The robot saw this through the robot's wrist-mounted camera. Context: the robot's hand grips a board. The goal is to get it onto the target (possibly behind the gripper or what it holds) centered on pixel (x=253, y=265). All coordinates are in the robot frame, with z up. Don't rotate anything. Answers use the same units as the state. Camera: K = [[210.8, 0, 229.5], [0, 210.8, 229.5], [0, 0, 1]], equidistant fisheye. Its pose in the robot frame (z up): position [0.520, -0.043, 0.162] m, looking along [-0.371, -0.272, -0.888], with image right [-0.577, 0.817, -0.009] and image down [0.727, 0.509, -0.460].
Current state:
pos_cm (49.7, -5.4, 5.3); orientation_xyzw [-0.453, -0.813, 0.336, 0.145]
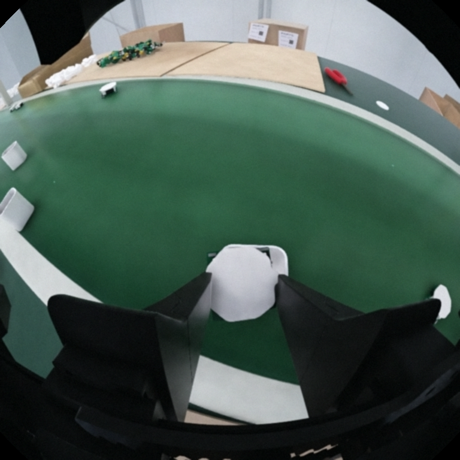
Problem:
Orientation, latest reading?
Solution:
[-0.453, -0.813, 0.336, 0.145]

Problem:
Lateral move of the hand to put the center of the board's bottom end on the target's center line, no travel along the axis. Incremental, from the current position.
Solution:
(-1.5, -0.1, 0.0)
